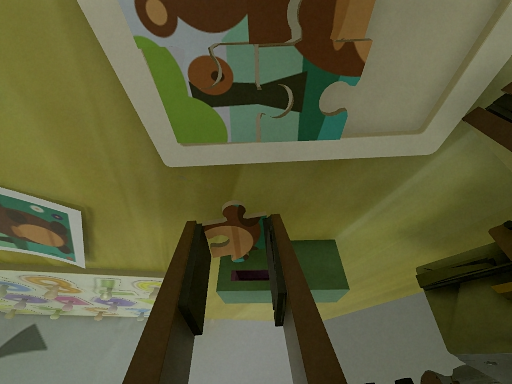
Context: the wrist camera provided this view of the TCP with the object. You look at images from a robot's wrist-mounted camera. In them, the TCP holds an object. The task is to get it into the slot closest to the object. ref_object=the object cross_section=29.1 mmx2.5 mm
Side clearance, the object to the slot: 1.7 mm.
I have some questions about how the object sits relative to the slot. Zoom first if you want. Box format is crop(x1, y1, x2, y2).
crop(190, 160, 350, 320)
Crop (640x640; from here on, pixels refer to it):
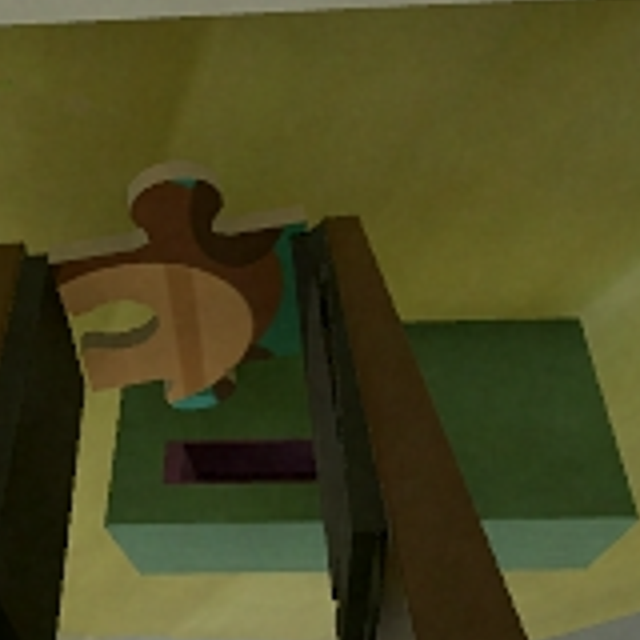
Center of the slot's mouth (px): x=281, y=460
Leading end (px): x=202, y=399
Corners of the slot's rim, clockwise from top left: x=183, y=443, x=380, y=440, x=384, y=477, x=180, y=481
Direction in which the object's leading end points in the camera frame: [0.01, 0.72, 0.69]
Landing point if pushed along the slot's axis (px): x=214, y=440
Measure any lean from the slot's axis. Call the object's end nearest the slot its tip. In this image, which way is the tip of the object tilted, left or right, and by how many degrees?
Left, 4 degrees
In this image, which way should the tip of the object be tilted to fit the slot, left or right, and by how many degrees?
Right, 4 degrees
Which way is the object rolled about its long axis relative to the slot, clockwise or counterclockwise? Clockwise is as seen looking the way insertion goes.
Counterclockwise
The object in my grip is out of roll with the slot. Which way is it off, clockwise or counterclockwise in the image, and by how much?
Counterclockwise, by 12°.
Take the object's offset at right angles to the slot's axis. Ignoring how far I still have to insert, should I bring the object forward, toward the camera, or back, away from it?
I should bring it forward.
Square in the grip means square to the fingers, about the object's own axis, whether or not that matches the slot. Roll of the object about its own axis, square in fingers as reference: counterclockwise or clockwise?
Counterclockwise
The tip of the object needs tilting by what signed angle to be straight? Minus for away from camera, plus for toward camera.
-4°
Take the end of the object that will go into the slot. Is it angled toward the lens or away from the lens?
Toward the lens
